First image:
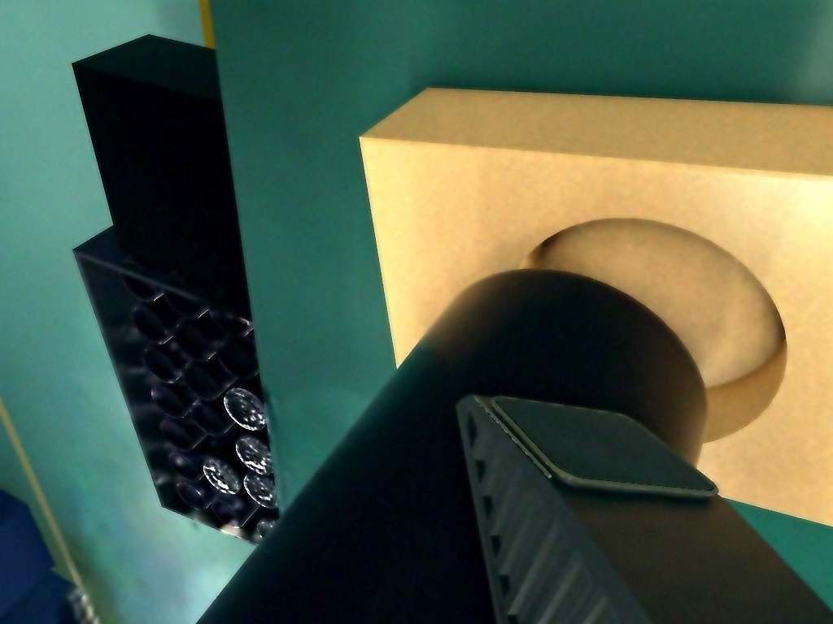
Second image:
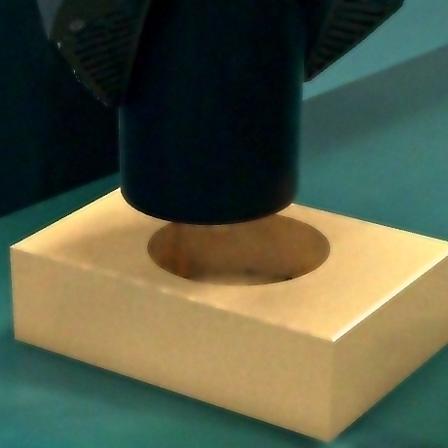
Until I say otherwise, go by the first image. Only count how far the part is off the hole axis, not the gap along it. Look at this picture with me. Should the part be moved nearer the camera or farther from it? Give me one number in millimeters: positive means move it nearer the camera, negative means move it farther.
+4.9 mm
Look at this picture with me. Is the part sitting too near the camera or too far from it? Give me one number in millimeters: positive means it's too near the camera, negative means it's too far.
-4.9 mm
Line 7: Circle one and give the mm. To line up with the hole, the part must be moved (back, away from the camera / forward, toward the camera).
Forward, toward the camera, 4.9 mm
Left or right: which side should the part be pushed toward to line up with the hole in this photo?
right
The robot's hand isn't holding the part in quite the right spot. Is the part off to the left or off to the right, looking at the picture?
It's off to the left.
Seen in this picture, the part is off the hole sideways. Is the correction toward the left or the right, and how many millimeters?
Toward the right, 9.9 mm
